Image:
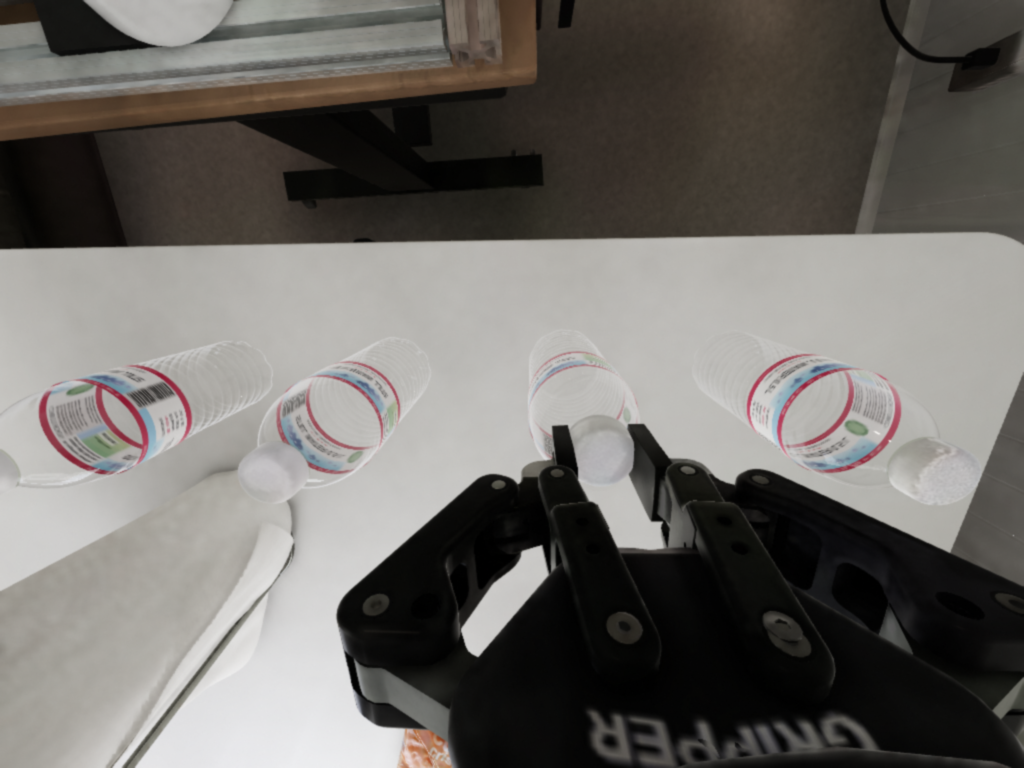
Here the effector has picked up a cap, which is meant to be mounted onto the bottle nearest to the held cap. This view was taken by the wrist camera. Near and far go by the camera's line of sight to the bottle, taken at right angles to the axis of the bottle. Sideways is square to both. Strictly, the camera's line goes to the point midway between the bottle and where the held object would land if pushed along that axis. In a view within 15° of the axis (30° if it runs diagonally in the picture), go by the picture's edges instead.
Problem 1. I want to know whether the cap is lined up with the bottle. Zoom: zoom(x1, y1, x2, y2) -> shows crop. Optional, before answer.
zoom(500, 380, 690, 570)
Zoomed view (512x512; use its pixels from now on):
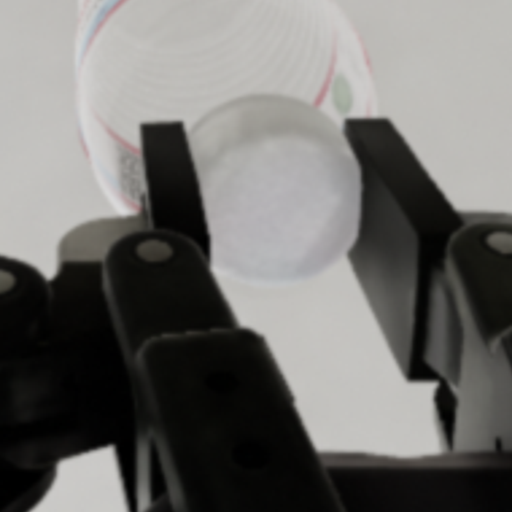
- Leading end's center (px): (262, 175)
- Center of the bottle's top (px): (270, 241)
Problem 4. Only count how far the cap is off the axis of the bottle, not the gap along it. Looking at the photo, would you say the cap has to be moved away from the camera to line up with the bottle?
Yes
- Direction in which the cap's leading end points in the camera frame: [0.06, -0.28, 0.96]
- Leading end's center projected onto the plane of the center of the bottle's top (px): (260, 170)
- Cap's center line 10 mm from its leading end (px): (272, 204)
